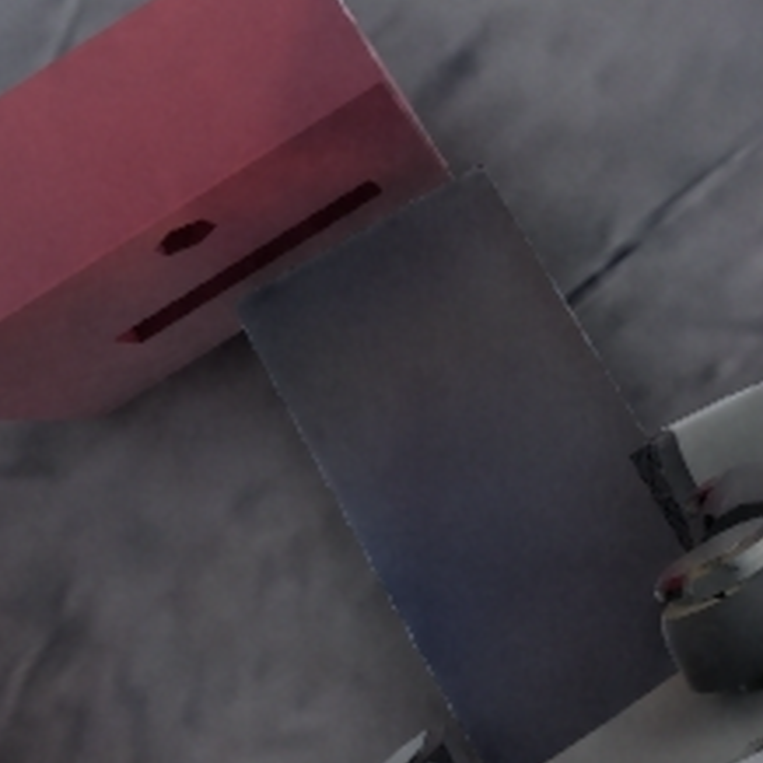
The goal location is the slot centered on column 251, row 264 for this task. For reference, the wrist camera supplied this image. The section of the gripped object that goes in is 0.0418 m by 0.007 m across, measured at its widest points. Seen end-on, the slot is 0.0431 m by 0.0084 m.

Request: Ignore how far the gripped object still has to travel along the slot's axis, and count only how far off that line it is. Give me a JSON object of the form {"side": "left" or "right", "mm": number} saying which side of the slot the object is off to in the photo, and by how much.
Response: {"side": "right", "mm": 16}

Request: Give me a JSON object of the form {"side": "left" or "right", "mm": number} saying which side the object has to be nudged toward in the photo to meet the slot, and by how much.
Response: {"side": "left", "mm": 16}
